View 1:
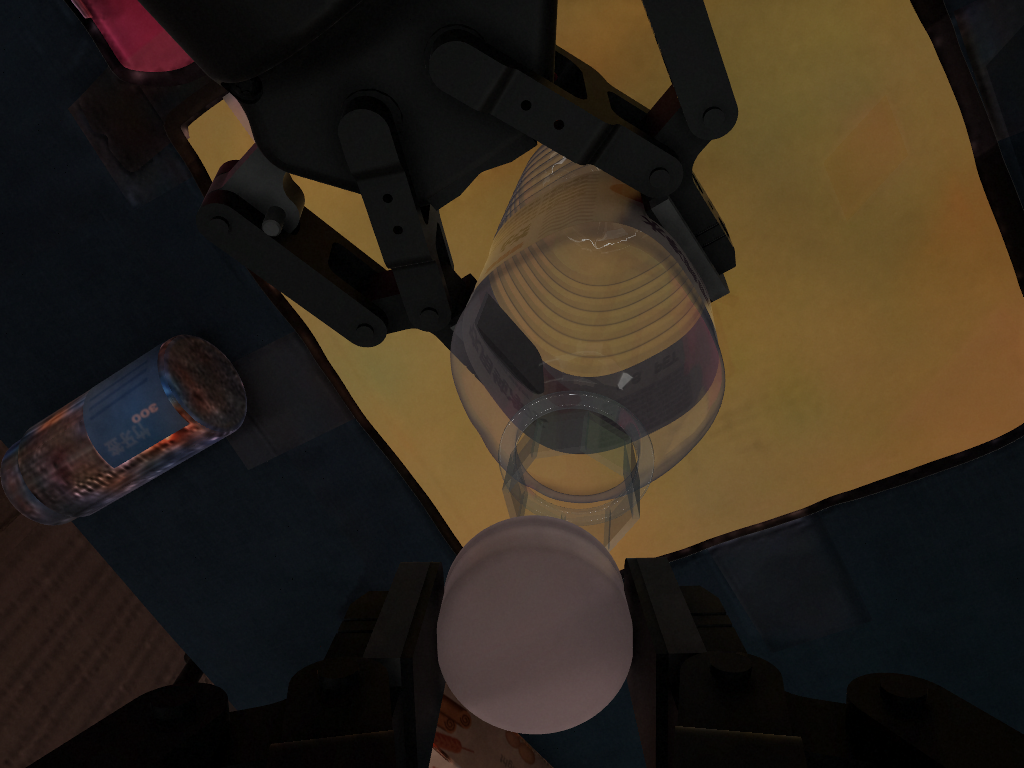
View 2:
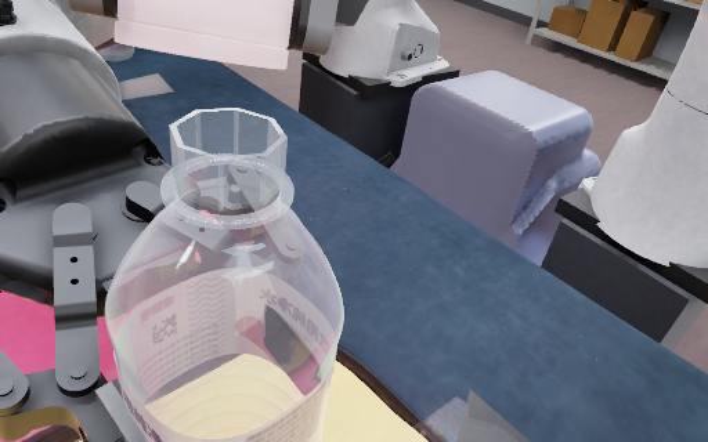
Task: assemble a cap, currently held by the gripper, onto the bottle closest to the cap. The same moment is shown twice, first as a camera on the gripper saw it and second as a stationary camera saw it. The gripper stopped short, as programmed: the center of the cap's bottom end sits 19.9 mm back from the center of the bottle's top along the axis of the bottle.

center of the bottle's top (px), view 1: x=570, y=504
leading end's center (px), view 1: x=534, y=602
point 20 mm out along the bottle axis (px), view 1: x=562, y=571
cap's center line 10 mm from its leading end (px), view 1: x=534, y=626
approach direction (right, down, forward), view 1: [0.13, -0.46, 0.88]
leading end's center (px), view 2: x=204, y=55
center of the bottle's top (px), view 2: x=229, y=131
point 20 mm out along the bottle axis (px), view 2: x=228, y=44
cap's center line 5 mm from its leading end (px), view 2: x=206, y=28
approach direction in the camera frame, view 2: [-0.13, 0.81, 0.58]
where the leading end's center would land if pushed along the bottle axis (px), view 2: x=207, y=146
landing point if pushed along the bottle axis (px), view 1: x=545, y=534
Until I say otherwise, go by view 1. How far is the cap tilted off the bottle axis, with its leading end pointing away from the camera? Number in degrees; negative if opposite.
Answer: 17.8
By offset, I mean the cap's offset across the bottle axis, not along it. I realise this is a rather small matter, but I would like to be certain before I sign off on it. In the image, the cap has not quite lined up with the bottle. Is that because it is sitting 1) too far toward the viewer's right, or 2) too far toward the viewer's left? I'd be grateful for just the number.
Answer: 2
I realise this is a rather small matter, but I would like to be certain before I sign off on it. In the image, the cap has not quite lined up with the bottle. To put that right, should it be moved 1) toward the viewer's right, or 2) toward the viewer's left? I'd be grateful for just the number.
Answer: 1
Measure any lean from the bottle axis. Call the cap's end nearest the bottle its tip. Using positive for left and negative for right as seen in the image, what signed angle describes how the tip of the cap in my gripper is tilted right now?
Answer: 4.4°
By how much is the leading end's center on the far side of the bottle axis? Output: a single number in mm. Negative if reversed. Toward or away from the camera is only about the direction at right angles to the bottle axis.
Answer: 7.9
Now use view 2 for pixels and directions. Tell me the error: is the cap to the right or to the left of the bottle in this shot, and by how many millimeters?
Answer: To the left, 4.8 millimeters
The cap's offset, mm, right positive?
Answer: -4.8 mm
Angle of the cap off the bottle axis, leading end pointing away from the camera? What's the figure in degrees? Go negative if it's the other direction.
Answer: -17.3
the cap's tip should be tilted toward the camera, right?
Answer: no
